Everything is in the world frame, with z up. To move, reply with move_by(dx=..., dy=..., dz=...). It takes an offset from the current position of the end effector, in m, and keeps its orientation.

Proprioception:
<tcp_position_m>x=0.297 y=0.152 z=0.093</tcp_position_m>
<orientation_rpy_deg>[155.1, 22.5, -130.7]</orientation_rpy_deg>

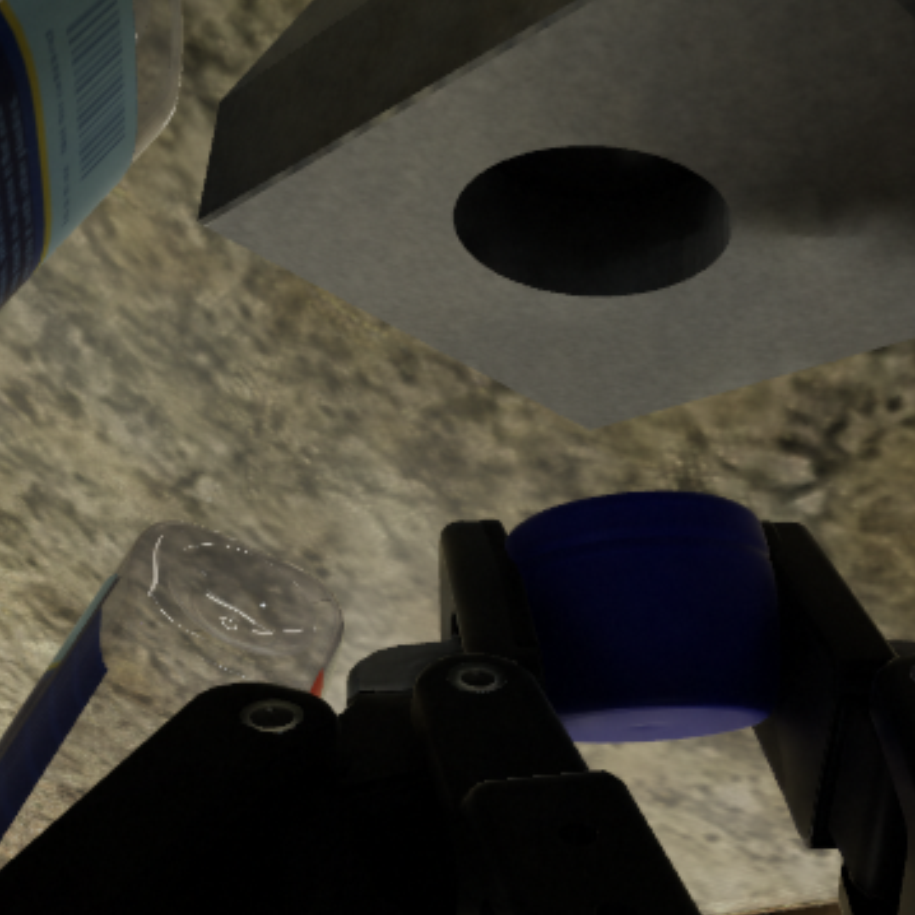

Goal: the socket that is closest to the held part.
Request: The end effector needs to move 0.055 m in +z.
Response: move_by(dx=0.000, dy=0.000, dz=0.055)
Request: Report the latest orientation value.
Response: [155.1, 22.5, -130.7]
